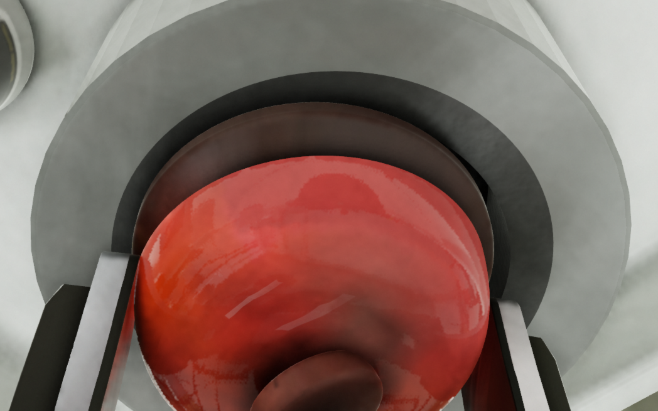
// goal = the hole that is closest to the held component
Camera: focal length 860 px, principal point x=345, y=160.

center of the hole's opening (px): x=334, y=270
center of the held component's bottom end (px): x=314, y=254
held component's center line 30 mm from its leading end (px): x=316, y=365
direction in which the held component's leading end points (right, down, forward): [-0.04, -0.55, 0.83]
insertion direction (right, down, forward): [-0.03, -0.51, 0.86]
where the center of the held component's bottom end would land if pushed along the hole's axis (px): x=314, y=244
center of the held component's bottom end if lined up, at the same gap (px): x=334, y=281

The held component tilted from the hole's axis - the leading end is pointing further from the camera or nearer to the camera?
nearer

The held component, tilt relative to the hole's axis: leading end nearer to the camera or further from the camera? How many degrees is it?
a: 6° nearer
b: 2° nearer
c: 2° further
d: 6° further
b

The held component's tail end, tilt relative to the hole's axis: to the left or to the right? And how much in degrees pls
0°

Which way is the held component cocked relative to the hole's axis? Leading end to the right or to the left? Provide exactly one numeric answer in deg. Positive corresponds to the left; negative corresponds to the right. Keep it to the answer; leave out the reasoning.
0

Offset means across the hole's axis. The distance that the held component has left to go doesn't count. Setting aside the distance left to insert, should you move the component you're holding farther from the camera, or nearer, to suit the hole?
Farther

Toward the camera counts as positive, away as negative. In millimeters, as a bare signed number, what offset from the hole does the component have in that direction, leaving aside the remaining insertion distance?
7.0

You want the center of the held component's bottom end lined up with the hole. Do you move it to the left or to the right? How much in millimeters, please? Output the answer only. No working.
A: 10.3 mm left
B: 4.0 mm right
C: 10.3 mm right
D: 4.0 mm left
B

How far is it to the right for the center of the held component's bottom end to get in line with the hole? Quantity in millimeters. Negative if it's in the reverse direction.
4.0
